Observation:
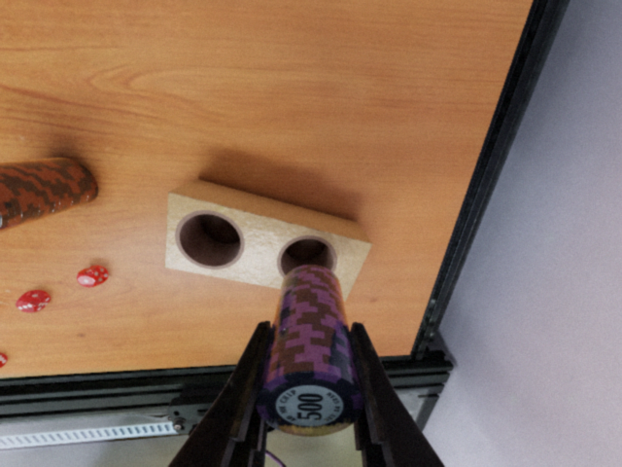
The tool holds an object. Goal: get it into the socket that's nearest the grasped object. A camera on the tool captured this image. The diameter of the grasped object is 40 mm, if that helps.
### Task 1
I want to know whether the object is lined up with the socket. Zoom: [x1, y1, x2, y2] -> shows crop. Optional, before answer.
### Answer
[140, 150, 450, 460]
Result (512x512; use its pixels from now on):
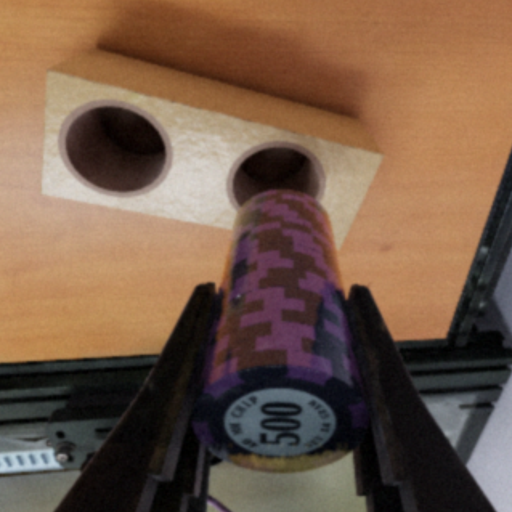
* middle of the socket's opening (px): [276, 186]
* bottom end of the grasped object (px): [282, 231]
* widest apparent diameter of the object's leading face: 99 px
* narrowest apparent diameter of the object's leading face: 81 px
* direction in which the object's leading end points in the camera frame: [0.01, -0.39, 0.92]
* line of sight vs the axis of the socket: 33°
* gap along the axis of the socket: 36.9 mm
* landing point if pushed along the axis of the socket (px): [275, 183]
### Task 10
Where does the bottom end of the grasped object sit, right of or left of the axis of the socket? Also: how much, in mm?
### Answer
left, 0.2 mm
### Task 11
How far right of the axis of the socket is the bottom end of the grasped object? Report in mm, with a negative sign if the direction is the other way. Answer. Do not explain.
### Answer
-0.2
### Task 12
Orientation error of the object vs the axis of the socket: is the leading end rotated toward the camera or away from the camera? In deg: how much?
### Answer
away, 2°
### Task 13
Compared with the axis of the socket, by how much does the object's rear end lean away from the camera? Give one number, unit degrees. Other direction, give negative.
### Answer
-2
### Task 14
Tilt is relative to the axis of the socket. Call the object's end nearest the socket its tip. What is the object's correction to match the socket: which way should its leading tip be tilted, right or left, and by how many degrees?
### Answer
Left, 5 degrees
